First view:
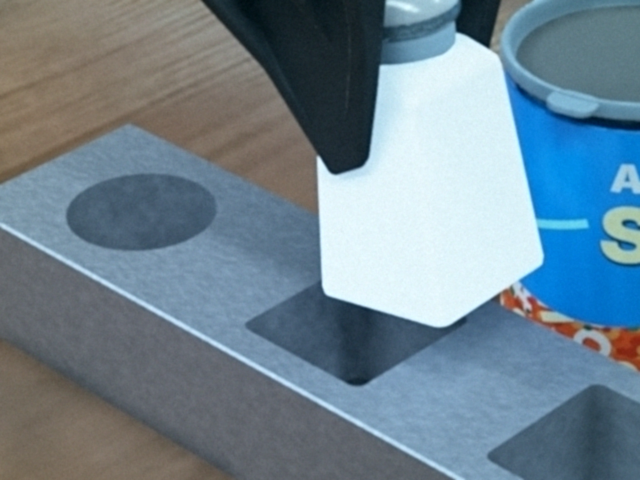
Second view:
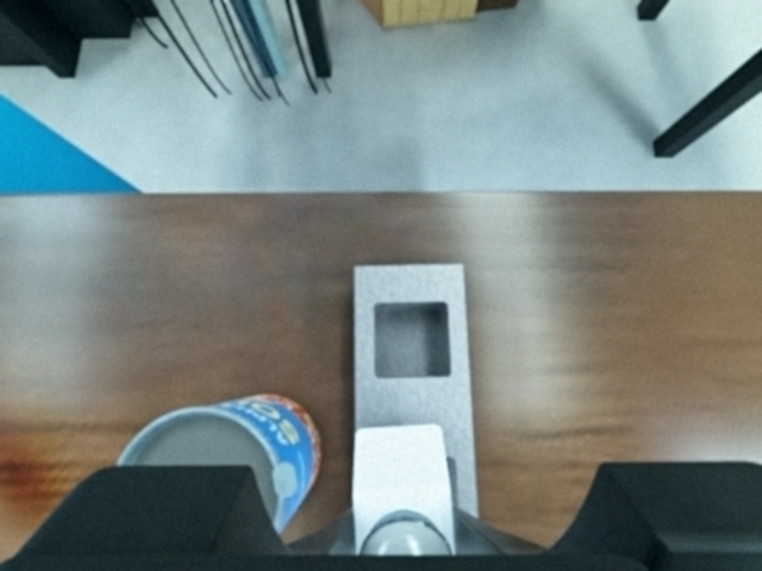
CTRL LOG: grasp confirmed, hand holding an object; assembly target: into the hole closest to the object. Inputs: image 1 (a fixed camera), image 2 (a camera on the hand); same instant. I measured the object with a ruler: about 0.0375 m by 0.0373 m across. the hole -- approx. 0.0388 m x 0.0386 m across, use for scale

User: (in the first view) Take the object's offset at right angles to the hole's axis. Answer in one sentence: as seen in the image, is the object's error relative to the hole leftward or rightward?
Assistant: Its error is rightward.

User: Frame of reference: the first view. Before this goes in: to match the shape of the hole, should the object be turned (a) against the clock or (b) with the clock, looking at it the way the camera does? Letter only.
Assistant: b

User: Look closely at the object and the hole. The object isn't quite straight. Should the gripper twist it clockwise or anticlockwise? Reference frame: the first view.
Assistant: clockwise

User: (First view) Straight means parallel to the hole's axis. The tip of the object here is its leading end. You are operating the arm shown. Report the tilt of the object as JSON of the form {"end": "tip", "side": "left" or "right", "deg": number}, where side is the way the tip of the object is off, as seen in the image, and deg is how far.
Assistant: {"end": "tip", "side": "right", "deg": 7}

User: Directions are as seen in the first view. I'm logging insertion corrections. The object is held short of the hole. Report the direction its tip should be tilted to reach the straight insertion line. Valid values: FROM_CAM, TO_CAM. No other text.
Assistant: FROM_CAM

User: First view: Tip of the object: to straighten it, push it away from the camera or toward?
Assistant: Away

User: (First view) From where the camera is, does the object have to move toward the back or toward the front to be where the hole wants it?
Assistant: back

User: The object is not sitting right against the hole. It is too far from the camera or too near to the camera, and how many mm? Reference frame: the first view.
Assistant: Too near to the camera, by 7.2 mm.

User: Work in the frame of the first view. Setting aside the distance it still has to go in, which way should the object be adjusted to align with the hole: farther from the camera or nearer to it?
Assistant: Farther

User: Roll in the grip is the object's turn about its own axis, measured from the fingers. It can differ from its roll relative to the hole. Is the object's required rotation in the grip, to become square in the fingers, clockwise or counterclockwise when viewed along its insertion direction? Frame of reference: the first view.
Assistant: Clockwise

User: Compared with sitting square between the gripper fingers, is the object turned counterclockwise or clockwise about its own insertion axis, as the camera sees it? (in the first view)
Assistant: Counterclockwise

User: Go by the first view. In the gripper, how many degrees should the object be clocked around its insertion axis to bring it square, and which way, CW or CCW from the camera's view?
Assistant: 3° CW
